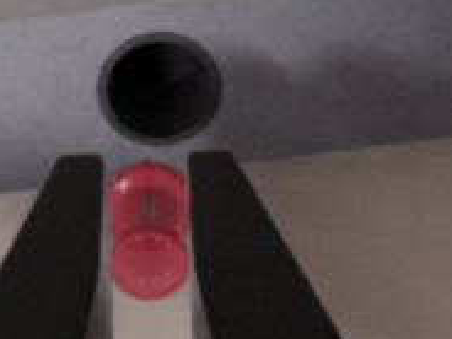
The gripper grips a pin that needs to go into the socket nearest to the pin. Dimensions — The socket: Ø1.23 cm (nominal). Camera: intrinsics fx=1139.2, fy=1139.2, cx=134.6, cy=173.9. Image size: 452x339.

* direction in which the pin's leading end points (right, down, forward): [0.00, -0.40, 0.92]
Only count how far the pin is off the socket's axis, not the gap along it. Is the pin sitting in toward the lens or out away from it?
out
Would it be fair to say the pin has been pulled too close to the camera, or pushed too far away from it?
pushed
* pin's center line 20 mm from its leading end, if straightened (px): [151, 260]
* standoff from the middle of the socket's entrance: 15 mm
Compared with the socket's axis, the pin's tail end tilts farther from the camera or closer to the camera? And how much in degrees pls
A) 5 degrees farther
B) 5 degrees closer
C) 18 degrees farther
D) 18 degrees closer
B
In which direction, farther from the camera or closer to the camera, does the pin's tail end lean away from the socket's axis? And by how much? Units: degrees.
closer, 5 degrees
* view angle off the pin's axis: 23 degrees
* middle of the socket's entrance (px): [159, 90]
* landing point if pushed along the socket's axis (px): [144, 96]
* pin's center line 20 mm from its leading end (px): [148, 243]
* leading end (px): [146, 156]
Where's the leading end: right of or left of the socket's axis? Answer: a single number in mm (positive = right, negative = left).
-2
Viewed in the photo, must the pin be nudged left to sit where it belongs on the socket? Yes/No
No
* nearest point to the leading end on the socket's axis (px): [163, 149]
